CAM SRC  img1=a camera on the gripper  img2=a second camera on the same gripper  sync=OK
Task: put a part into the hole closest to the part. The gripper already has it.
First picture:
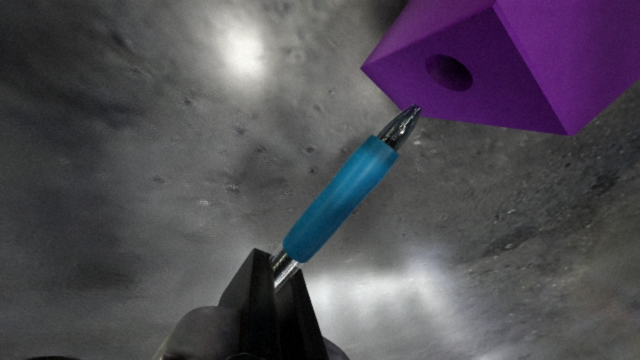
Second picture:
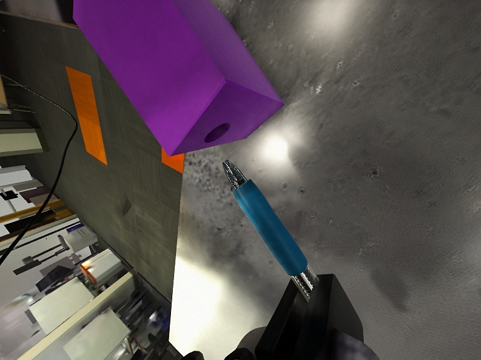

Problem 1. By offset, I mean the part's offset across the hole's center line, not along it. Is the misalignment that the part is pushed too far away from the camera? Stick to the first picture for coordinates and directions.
No
